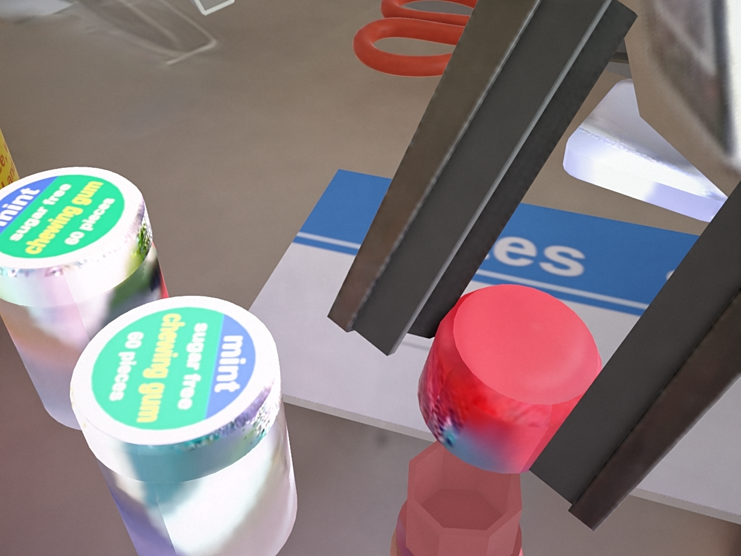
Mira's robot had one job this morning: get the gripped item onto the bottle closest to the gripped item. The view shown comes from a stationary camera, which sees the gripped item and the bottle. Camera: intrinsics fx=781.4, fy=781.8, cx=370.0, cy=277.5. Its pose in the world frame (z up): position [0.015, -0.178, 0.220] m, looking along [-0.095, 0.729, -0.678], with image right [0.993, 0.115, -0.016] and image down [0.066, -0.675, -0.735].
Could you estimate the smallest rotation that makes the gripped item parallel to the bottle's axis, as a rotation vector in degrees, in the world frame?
[-4, -11, 0]
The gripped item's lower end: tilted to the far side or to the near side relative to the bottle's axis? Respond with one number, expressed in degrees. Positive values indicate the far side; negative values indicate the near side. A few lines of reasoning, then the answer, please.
Lower end at (493, 403)
20 mm back along its center line: (527, 338)
If it were straight, that would be at (504, 328)
The difference has a component of 4.8 px to the near side
At about 4.3 px/mm, that's 4.8 / 4.3 = 1.1 mm
Its rear end leans asin(1.1 / 20) = 3° that way, so its lower end points to the far side
Answer: 3
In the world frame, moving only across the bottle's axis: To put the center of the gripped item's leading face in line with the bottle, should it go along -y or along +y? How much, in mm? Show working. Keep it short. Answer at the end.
Move right ≈ -3.5 mm, along [1.00, -0.09, 0.00]
Move to the far side ≈ -6.2 mm, along [0.09, 1.00, 0.00]
y: -3.5 × -0.09 + -6.2 × 1.0 = -5.9 mm
Answer: -y, 5.9 mm
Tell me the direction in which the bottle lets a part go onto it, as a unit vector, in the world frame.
[0.00, 0.00, -1.00]
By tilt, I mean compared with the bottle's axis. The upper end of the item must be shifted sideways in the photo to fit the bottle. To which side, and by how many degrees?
Left, 11°
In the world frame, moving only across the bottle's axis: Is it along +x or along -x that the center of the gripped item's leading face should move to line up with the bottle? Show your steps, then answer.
Move right ≈ -3.5 mm, along [1.00, -0.09, 0.00]
Move to the far side ≈ -6.2 mm, along [0.09, 1.00, 0.00]
x: -3.5 × 1.0 + -6.2 × 0.09 = -4.1 mm
Answer: -x
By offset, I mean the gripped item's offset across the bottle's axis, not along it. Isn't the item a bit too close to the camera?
No
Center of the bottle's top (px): (464, 484)
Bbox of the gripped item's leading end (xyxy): [417, 340, 568, 474]
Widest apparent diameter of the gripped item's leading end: 160 px
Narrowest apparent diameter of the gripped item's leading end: 124 px
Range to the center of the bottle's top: 16.0 cm
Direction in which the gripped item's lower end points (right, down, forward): [-0.16, 0.66, 0.74]
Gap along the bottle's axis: 18.5 mm
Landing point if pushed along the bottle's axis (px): (485, 460)
